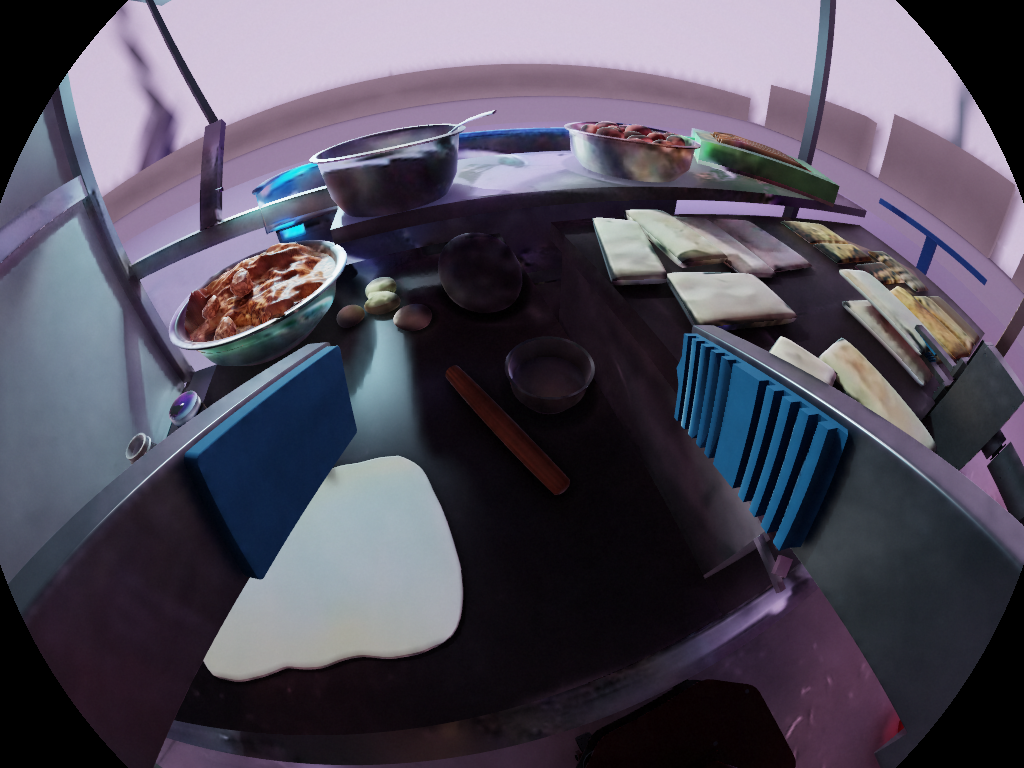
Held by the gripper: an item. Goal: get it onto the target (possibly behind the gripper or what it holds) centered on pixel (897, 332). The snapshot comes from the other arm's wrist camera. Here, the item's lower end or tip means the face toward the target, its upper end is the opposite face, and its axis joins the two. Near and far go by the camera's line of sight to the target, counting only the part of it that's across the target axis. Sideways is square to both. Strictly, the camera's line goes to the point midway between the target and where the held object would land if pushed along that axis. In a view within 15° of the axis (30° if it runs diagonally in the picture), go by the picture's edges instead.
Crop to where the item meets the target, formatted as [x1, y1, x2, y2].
[770, 220, 980, 430]
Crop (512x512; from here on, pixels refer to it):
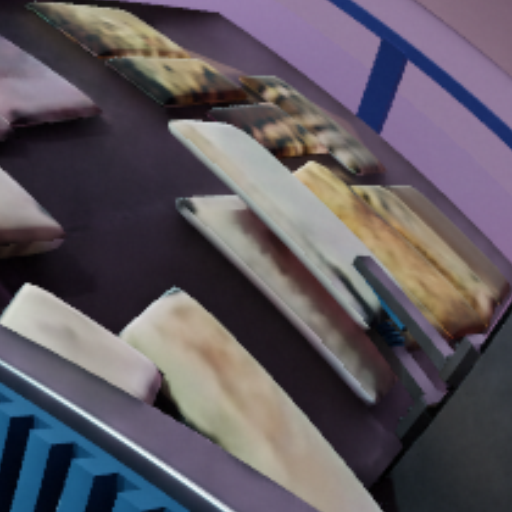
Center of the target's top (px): [310, 274]
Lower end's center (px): [290, 221]
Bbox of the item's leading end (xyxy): [178, 134, 395, 331]
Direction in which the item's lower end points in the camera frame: [0.01, 0.68, 0.73]
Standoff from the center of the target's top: 22.8 mm
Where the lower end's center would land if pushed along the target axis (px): [273, 252]
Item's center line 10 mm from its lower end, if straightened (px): [298, 208]

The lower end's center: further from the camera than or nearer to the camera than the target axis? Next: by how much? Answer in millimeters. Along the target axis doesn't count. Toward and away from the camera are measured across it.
Hard to tell from this view: somewhere between 23.0 mm nearer and 3.0 mm nearer. A closer look or another angle would help.

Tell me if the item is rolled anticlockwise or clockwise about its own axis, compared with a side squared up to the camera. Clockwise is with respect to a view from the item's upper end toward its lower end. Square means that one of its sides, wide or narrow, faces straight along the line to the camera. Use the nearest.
Clockwise

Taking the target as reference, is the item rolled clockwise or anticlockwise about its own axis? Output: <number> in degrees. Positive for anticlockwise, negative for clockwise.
-6
